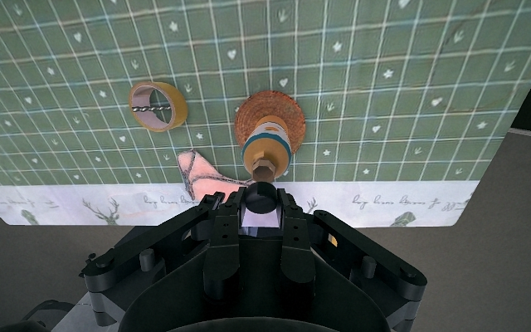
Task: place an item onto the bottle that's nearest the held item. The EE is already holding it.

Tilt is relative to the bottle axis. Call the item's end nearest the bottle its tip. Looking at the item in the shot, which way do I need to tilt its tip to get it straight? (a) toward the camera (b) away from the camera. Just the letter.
b
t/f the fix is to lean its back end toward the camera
true
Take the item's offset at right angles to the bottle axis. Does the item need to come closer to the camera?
Yes.
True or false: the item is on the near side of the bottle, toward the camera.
False
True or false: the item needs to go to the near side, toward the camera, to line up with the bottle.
True
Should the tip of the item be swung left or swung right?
It should be swung right.
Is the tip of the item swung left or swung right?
It's swung left.
